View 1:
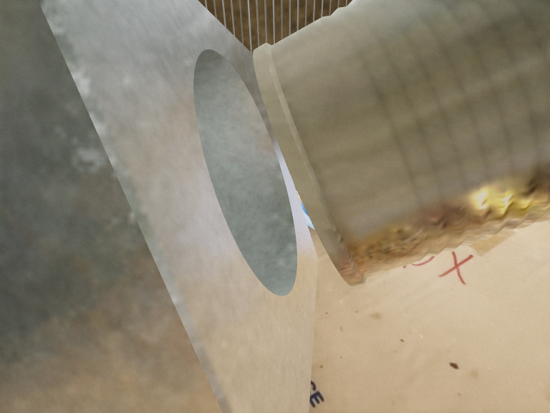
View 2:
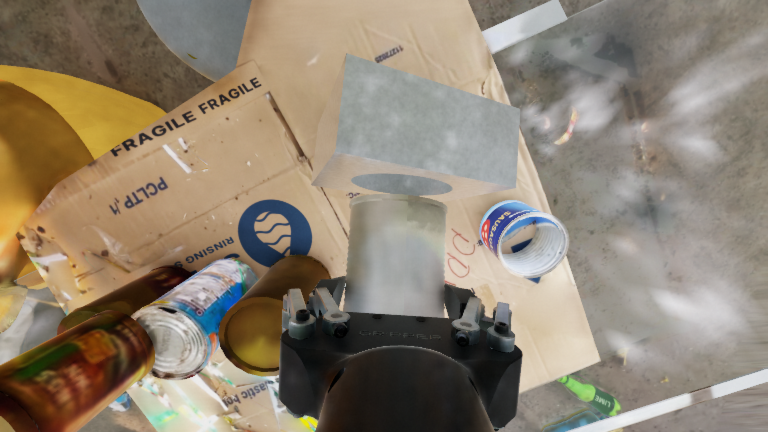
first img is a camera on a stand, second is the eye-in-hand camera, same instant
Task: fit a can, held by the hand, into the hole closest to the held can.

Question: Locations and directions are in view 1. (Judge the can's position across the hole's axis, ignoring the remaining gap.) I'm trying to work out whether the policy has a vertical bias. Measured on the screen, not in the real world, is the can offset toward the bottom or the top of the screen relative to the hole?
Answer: Bottom

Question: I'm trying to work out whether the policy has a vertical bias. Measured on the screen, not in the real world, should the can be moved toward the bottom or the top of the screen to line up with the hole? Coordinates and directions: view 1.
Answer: Top

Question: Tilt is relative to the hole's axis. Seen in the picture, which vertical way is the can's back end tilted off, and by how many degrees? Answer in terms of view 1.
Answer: Up, 6°

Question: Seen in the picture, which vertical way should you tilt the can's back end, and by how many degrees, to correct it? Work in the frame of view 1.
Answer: Down, 6°

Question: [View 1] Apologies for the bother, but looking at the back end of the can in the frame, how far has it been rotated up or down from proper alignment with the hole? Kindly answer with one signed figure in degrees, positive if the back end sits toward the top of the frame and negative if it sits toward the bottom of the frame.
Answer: +6°
